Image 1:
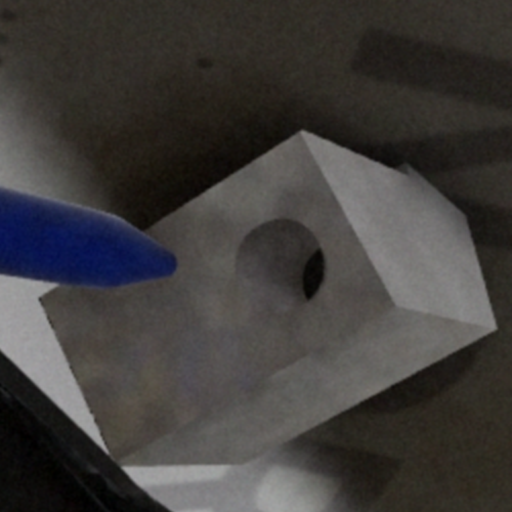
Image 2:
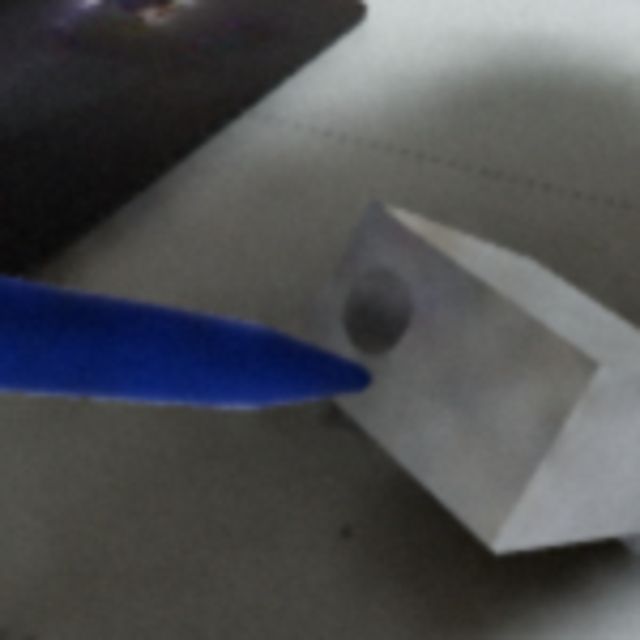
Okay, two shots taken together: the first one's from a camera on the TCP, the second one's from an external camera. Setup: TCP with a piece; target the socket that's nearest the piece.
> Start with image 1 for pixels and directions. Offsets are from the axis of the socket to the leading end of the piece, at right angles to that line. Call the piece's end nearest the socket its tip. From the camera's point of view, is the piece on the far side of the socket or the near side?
The far side
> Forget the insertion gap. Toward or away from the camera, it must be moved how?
Toward the camera
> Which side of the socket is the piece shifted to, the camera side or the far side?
The far side, 7.5 mm.
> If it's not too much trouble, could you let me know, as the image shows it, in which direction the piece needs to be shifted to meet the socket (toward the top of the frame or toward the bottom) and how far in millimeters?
Toward the top of the frame, 2.1 mm
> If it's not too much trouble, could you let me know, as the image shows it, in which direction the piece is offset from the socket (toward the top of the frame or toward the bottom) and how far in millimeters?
Toward the bottom of the frame, 2.1 mm
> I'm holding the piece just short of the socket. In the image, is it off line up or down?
down
